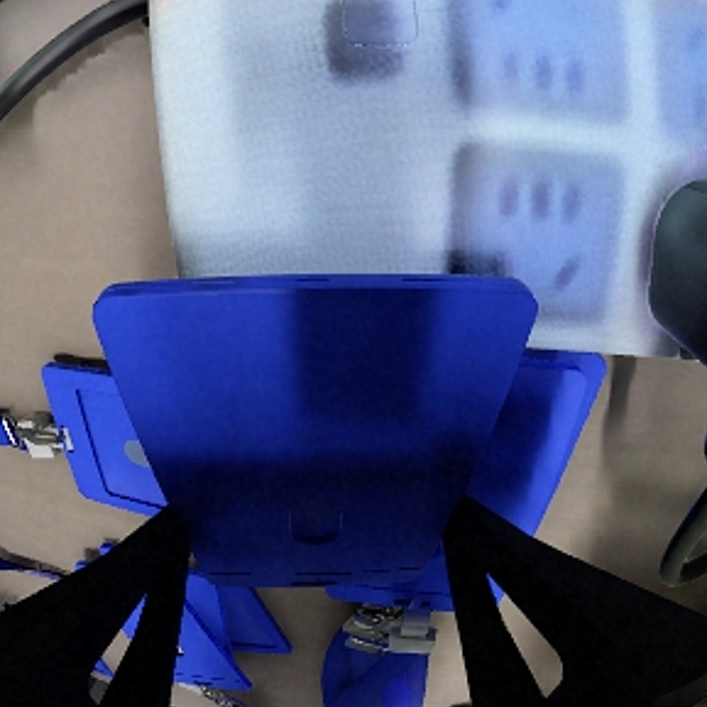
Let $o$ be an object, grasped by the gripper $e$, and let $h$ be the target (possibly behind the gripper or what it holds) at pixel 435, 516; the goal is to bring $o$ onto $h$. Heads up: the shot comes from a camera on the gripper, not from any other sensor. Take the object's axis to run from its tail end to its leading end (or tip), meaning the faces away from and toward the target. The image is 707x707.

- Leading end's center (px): (315, 486)
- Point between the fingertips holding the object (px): (315, 518)
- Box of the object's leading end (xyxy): [93, 276, 535, 575]
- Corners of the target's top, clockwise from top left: (330, 345), (593, 370), (494, 615), (324, 598)
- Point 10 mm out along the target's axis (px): (435, 539)
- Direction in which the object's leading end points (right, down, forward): [-0.02, -0.68, 0.73]
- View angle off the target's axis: 45 degrees
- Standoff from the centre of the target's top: 28 mm
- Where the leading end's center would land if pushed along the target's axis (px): (335, 420)
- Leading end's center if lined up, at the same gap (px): (434, 586)
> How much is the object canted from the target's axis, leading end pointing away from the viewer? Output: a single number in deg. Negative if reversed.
-15
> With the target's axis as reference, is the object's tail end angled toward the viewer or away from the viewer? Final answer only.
Away
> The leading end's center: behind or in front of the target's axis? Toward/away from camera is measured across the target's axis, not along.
In front
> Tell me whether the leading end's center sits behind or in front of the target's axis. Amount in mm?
In front, 33 mm
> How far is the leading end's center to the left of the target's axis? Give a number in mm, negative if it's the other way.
33
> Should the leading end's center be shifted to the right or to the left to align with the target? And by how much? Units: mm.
Right, 33 mm
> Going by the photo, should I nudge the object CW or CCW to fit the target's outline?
Nudge it 2° CCW.
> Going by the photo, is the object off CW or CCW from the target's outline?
It's off 2° CW.
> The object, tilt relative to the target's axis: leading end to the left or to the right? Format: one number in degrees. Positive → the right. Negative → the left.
-13
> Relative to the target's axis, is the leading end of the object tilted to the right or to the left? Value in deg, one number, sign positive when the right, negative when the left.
-13
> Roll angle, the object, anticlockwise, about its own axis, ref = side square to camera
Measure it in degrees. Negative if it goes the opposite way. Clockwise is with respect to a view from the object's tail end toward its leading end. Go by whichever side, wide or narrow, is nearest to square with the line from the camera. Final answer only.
-2
